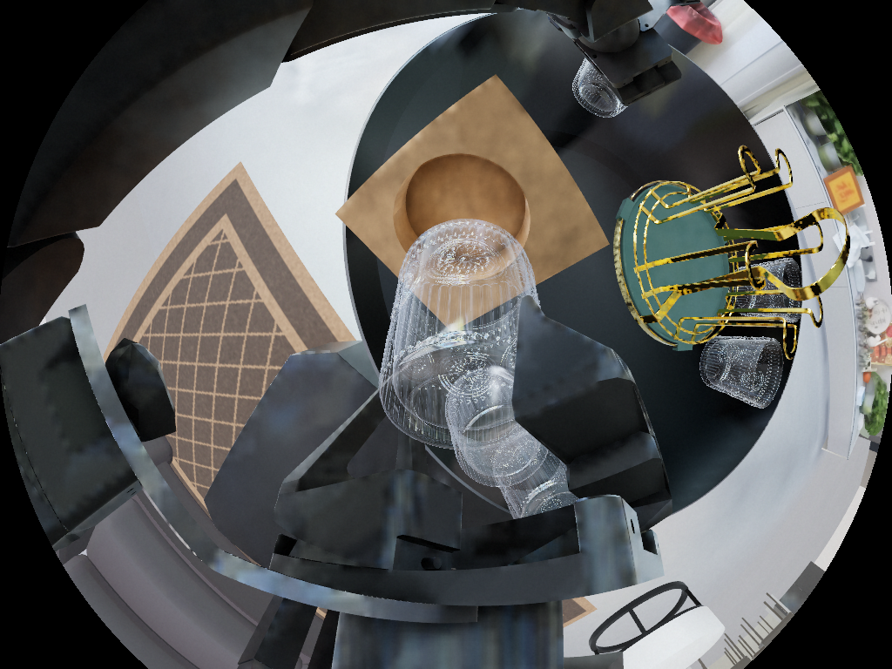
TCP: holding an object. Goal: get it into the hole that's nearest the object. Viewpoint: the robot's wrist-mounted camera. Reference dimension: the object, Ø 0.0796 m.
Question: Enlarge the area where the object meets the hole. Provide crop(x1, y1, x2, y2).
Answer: crop(260, 20, 660, 420)
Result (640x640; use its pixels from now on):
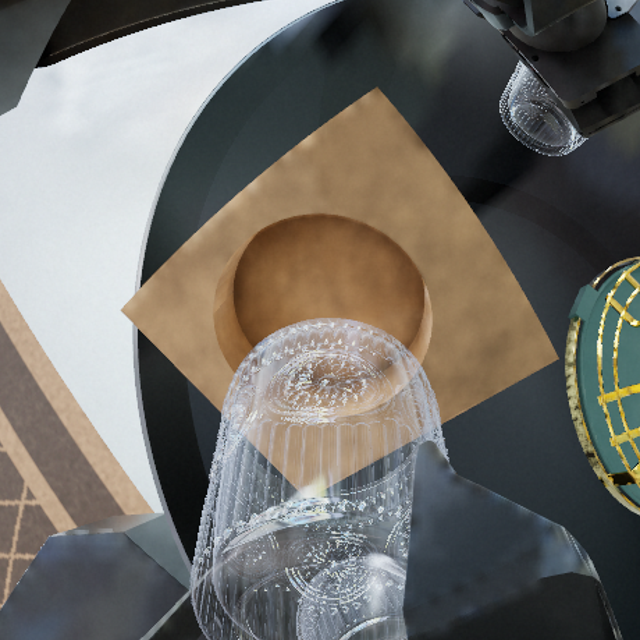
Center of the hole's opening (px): (320, 322)
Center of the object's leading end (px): (330, 414)
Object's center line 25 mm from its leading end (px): (330, 451)
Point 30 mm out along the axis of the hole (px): (311, 354)
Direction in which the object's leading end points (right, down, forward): [0.05, -0.65, 0.76]
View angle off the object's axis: 30.4 degrees
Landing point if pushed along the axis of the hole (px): (331, 405)
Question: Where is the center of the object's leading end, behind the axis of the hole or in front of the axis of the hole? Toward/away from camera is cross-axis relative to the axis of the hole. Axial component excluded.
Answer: Behind
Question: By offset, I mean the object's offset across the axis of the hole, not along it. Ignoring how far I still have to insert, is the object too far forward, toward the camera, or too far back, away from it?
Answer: It's too far back.
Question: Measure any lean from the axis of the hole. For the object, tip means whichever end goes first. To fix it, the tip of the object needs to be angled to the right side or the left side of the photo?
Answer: It needs to be angled to the right side.
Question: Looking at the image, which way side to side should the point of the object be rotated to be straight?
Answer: Right
